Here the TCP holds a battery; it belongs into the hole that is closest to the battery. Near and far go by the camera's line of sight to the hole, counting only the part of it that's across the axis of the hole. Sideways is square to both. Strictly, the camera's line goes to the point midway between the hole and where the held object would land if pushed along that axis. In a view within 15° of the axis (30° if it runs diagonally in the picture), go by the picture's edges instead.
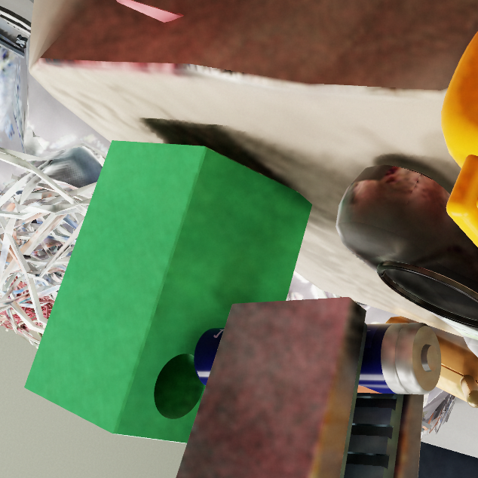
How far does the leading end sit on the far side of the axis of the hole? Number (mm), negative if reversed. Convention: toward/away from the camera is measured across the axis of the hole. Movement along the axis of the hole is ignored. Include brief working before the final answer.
Leading end at [211, 357], hole at [179, 386]
Gap along the axis ≈ 2.5 mm
Pushed straight in, it lands at [202, 354]
Its miss has a component of 10.0 px away from the camera
Scale that way ≈ 4.09 px/mm
Offset = 10.0 / 4.09 = 2.4 mm
=> 2.4
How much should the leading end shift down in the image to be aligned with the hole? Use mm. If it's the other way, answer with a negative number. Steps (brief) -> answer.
Leading end at [211, 357], hole at [179, 386]
Gap along the axis ≈ 2.5 mm
Pushed straight in, it lands at [202, 354]
Its miss has a component of 37.6 px up in the image
Scale that way ≈ 5.89 px/mm
Offset = 37.6 / 5.89 = 6.4 mm
=> 6.4
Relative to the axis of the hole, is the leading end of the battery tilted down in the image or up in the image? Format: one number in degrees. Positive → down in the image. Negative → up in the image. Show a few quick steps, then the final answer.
Leading end at [211, 357]
30 mm back along its center line: [351, 357]
If it were straight, that would be at [337, 401]
The difference has a component of 46.4 px up in the image
At about 6.66 px/mm, that's 46.4 / 6.66 = 7.0 mm
Its back end leans asin(7.0 / 30) = 13° that way, so its leading end points down in the image
=> 13
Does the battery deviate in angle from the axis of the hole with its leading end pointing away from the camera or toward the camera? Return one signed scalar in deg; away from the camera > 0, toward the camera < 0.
-2
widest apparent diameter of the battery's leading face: 60 px
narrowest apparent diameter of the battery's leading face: 38 px
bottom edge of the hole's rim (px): [167, 418]
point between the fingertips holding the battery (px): [325, 352]
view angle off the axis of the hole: 42 degrees
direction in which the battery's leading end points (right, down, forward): [-0.80, 0.18, 0.56]
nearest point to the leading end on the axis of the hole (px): [188, 389]
